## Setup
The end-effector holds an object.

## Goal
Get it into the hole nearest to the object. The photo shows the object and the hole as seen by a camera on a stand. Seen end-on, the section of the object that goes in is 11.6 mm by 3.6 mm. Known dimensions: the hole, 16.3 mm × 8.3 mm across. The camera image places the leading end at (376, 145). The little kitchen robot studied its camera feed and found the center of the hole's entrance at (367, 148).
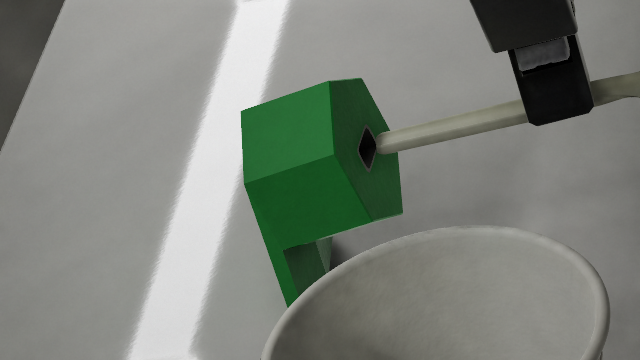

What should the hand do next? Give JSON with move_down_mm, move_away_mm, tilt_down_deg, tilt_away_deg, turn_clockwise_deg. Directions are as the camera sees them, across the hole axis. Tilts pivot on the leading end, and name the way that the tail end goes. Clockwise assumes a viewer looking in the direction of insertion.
{"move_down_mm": 0.0, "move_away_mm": 1.6, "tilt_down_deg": -5, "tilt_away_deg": -14, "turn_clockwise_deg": 0}
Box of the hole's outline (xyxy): [359, 128, 376, 168]
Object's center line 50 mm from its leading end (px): (523, 110)
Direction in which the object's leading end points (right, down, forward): [-0.96, 0.23, 0.16]
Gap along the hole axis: 4.1 mm
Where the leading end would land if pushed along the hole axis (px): (365, 148)
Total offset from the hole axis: 1.6 mm
